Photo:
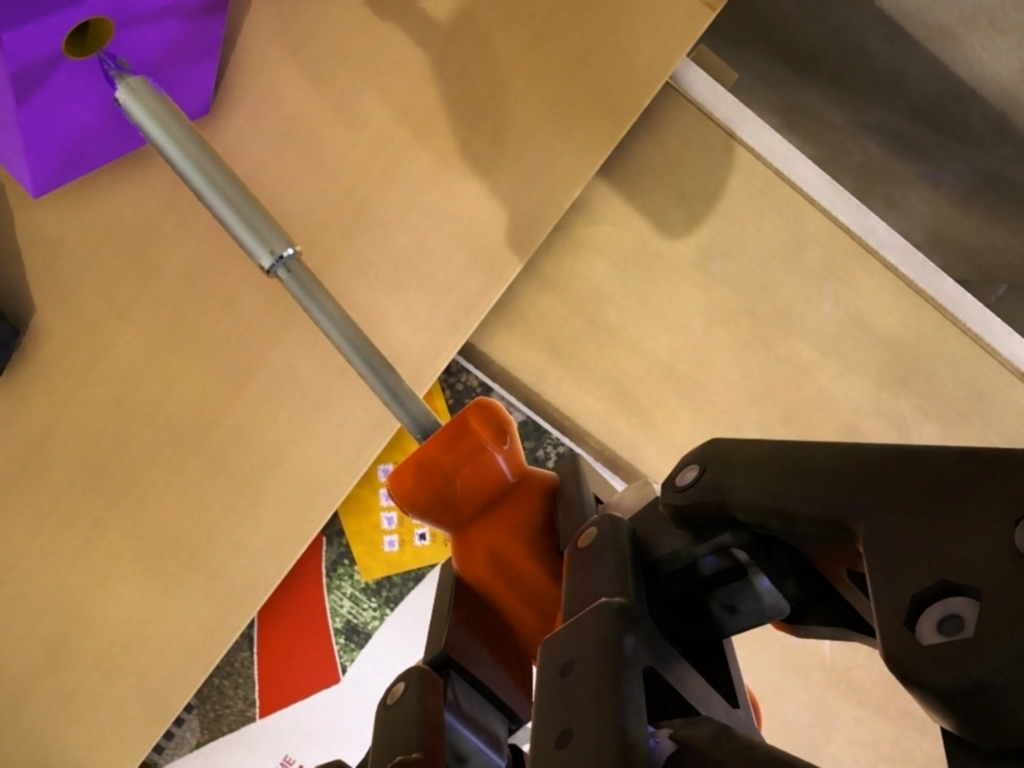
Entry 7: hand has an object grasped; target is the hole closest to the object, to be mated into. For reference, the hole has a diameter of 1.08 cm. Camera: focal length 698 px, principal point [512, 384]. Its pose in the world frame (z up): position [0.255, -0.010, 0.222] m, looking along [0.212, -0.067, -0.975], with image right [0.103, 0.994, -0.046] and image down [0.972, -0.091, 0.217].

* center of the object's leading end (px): [98, 50]
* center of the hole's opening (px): [89, 38]
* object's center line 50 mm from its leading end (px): [259, 236]
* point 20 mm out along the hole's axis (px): [158, 115]
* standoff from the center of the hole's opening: 4.6 mm
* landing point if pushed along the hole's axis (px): [81, 31]
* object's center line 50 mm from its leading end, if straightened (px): [269, 242]
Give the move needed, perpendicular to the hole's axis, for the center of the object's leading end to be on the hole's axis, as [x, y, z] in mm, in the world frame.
[0.4, -0.5, -3.1]
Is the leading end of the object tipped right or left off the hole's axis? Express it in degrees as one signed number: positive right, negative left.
0.8
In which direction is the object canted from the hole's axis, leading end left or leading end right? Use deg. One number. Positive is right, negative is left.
0.8
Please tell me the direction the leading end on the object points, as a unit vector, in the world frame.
[-0.80, -0.58, -0.14]
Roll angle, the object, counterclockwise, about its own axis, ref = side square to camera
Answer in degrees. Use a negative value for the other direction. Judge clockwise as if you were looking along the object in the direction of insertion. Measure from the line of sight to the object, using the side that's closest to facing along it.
-23.7
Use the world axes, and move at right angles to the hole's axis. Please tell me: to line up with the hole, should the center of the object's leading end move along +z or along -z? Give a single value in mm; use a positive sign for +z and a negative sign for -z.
-3.1
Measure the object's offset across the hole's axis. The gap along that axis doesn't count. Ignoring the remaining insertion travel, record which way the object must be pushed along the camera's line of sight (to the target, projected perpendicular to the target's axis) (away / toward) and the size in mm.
Away, 3.1 mm
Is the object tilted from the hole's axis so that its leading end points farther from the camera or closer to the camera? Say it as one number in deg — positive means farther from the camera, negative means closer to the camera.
7.9
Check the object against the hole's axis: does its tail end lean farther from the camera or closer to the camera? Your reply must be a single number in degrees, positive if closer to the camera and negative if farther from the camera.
7.9
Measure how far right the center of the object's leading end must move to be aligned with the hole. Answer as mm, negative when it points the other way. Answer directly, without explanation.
0.3
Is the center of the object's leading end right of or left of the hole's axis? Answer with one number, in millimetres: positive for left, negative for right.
0.3
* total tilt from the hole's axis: 7.9°
